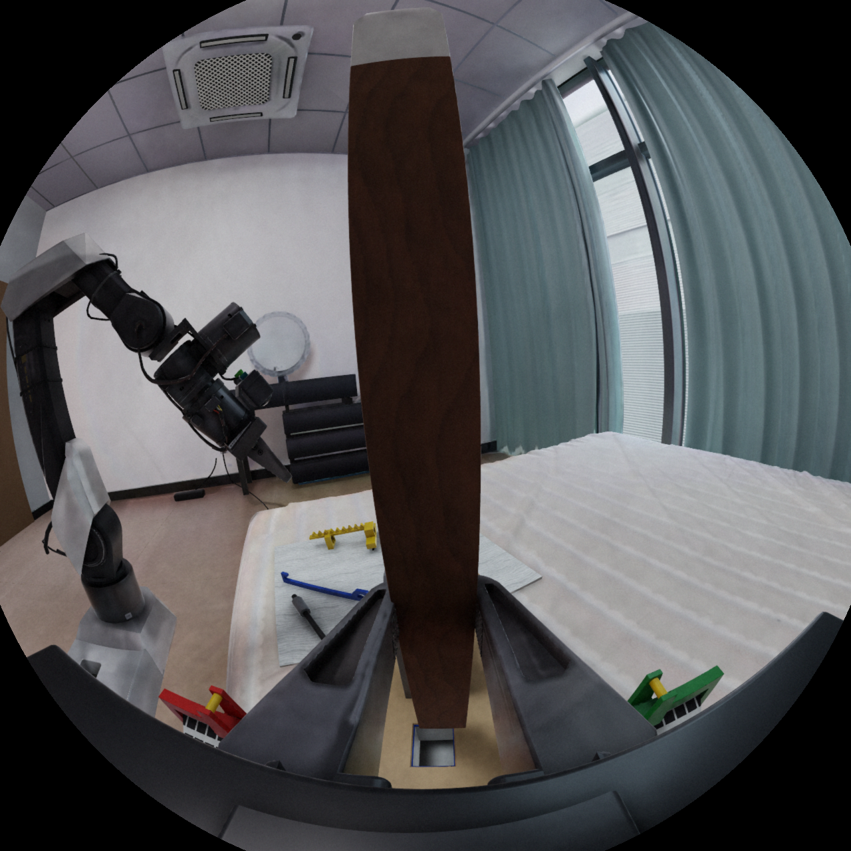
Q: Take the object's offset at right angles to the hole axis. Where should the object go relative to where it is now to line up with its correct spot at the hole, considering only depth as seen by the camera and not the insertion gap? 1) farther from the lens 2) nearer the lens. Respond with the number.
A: 2

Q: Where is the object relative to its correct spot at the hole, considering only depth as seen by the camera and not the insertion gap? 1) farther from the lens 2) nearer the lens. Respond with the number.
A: 1

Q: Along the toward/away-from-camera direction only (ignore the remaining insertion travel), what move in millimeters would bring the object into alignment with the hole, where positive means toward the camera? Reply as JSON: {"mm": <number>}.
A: {"mm": 4.0}

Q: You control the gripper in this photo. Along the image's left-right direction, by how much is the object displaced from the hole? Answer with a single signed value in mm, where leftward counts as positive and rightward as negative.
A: -7.5 mm

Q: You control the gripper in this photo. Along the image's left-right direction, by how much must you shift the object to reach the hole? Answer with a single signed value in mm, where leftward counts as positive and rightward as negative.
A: +7.5 mm

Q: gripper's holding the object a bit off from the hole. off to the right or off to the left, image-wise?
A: to the right

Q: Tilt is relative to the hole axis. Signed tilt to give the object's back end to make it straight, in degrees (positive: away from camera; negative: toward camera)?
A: +7°

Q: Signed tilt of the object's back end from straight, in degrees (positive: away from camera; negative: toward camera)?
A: -7°

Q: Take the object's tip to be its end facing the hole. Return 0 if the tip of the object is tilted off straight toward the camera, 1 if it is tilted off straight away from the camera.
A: 1
